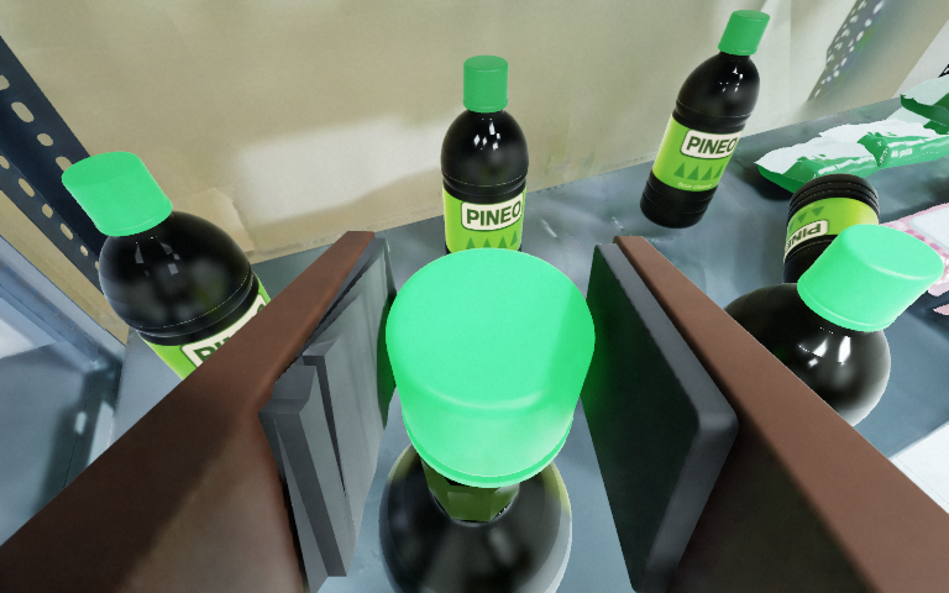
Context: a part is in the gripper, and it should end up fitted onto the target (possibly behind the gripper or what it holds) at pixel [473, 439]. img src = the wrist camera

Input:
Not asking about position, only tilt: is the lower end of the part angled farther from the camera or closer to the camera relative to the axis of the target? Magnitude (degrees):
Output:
Farther, 2°

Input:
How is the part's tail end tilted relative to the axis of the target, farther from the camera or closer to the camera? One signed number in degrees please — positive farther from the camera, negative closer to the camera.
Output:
-2

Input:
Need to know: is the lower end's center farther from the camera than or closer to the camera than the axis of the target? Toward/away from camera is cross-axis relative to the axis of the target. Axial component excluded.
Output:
Closer

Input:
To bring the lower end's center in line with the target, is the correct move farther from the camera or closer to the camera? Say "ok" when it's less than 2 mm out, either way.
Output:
Farther

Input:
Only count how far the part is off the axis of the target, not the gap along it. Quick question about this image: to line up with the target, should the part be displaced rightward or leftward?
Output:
It should be displaced leftward.
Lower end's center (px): [487, 399]
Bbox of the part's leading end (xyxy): [403, 332, 571, 488]
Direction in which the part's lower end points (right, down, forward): [0.01, 0.65, 0.76]
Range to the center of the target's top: 10.1 cm
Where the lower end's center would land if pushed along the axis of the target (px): [485, 453]
